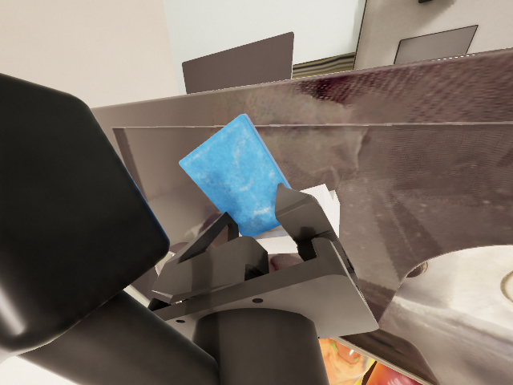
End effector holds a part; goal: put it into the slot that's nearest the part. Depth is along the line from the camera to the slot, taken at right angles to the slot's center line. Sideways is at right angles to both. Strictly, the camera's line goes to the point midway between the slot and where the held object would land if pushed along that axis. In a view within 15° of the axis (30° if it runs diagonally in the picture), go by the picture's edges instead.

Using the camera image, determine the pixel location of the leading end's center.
(273, 223)
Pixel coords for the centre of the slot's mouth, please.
(272, 222)
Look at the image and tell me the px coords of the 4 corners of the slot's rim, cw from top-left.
(250, 219), (306, 207), (304, 227), (243, 235)
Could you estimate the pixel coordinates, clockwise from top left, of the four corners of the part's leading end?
(248, 228), (301, 204), (305, 215), (245, 240)
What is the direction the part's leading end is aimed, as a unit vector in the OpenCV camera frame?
[0.54, 0.76, 0.36]
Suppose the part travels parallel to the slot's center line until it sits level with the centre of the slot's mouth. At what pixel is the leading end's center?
(273, 223)
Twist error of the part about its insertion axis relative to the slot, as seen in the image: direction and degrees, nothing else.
counterclockwise 18°
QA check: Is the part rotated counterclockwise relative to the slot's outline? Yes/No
Yes
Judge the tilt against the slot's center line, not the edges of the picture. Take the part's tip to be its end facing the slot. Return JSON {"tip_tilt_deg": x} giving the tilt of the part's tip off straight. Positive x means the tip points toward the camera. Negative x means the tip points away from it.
{"tip_tilt_deg": 4}
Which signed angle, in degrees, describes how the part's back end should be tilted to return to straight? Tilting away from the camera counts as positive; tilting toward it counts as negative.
-4°
